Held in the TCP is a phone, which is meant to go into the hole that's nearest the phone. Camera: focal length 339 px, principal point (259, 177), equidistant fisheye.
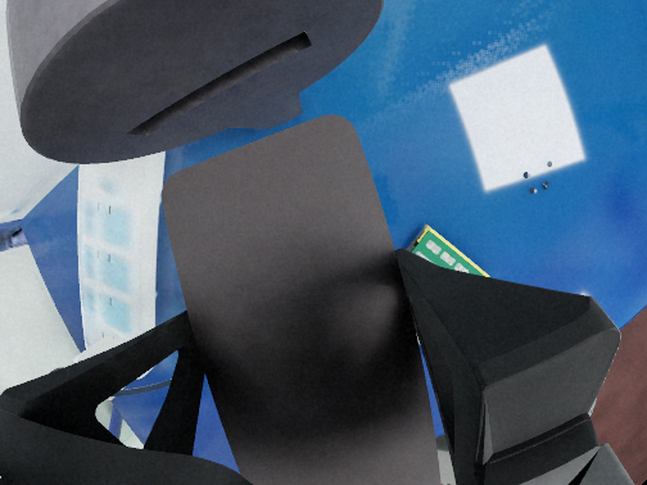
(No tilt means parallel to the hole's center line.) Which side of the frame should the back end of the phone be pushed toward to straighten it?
Right

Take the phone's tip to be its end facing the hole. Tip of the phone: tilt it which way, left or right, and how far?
8° to the left

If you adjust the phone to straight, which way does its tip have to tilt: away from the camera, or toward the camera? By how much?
Toward the camera, 10 degrees

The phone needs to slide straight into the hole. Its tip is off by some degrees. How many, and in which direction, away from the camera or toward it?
10 degrees, away from the camera.

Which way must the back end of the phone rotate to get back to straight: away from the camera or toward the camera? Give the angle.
Away from the camera, 10°

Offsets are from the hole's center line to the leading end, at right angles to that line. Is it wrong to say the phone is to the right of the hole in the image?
No
